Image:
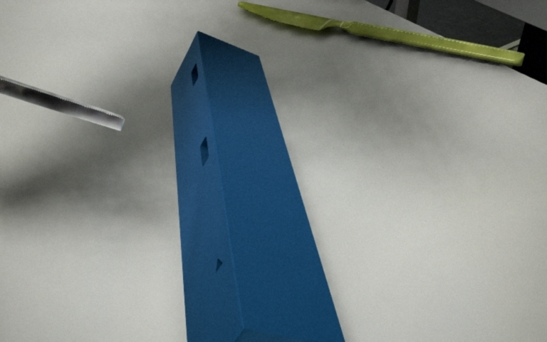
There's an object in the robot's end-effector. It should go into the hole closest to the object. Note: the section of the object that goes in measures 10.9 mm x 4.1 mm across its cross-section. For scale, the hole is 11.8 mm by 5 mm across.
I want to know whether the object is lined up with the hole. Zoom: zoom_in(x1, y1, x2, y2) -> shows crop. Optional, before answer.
zoom_in(30, 10, 280, 260)
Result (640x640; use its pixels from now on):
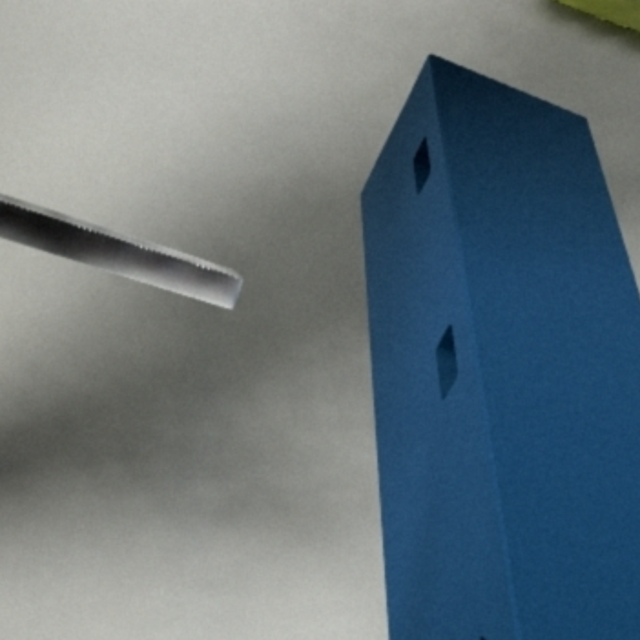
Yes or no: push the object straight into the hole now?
No. Roll the object 27° clockwise, as seen from its tail end. Then guide it straight in.
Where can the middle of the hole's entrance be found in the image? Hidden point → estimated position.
(446, 362)
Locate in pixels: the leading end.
(236, 290)
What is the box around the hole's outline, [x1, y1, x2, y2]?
[435, 320, 458, 404]
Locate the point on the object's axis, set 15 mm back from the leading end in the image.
(112, 250)
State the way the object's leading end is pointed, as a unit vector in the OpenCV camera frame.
[0.87, 0.28, 0.39]
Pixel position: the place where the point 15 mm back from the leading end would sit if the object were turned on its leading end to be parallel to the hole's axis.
(113, 249)
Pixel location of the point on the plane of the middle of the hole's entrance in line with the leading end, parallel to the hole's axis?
(447, 360)
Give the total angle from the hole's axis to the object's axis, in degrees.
1
